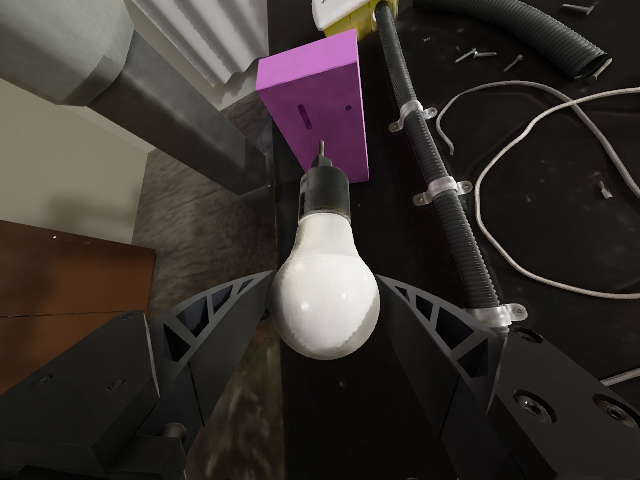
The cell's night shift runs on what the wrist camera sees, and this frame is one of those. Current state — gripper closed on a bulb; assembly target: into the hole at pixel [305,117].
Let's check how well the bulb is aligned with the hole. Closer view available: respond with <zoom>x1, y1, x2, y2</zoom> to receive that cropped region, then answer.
<zoom>230, 90, 430, 290</zoom>
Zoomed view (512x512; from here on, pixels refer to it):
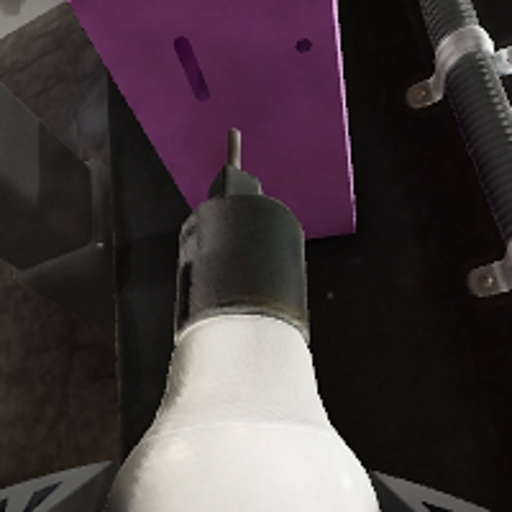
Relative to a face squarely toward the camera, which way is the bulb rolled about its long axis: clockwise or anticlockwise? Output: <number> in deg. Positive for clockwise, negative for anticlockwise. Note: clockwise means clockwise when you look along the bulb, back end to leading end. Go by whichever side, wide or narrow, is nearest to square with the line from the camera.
-14
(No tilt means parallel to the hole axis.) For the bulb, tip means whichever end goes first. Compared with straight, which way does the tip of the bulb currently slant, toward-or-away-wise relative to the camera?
Away from the camera
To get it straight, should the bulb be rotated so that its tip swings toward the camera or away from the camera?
Toward the camera
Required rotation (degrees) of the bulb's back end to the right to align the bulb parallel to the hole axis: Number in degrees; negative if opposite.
0
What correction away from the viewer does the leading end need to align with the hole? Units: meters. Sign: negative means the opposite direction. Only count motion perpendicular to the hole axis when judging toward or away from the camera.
-0.0049
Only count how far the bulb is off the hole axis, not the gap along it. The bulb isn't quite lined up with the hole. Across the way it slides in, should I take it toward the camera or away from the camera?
toward
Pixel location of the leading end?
(242, 159)
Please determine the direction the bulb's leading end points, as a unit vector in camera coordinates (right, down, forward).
[0.01, -0.91, 0.41]
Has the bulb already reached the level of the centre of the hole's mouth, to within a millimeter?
no
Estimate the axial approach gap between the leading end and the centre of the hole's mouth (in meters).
0.0266
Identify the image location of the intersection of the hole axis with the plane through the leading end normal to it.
(190, 145)
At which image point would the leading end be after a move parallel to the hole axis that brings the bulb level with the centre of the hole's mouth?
(242, 86)
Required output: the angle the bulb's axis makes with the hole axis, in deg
8
